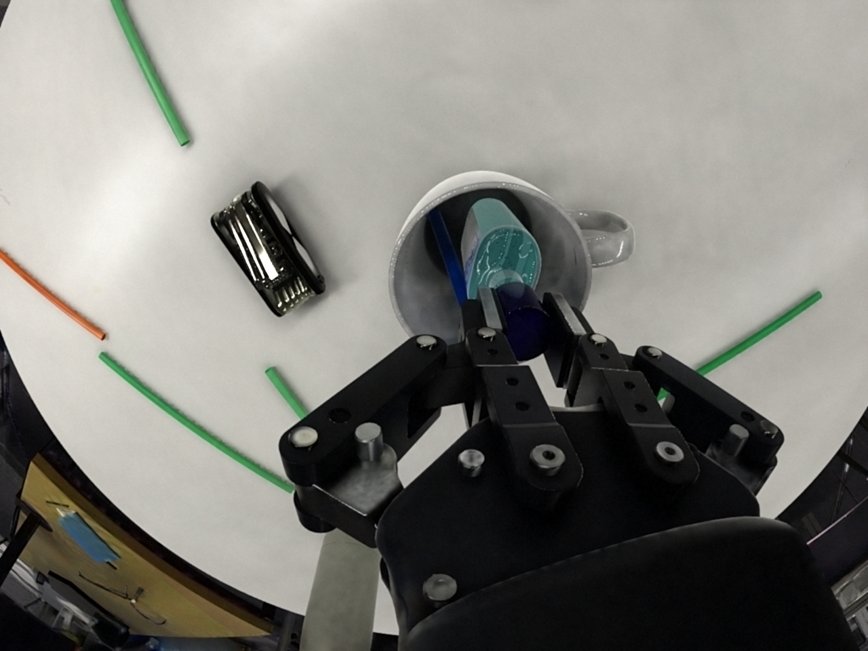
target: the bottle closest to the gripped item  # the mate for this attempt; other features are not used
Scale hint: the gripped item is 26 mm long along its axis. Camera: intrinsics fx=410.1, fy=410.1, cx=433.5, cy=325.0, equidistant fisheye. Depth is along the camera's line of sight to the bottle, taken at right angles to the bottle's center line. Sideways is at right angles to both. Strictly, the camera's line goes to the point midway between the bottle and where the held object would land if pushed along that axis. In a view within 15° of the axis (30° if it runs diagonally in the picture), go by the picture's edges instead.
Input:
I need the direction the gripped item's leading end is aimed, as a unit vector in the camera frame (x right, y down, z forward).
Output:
[0.01, -0.46, 0.89]
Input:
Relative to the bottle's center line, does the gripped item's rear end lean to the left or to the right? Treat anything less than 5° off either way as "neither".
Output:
neither
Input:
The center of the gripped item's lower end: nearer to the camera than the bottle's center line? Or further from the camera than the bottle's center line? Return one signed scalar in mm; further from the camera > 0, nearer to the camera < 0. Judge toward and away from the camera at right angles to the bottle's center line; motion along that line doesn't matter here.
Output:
+4
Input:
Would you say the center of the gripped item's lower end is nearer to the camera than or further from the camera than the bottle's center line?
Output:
further
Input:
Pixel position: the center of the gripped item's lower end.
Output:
(512, 305)
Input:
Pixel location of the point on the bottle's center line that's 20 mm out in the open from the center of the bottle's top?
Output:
(513, 304)
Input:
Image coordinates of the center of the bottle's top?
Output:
(506, 285)
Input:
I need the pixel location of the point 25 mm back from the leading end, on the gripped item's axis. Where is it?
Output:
(523, 334)
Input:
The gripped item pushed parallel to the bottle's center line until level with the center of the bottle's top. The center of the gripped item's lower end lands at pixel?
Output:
(508, 294)
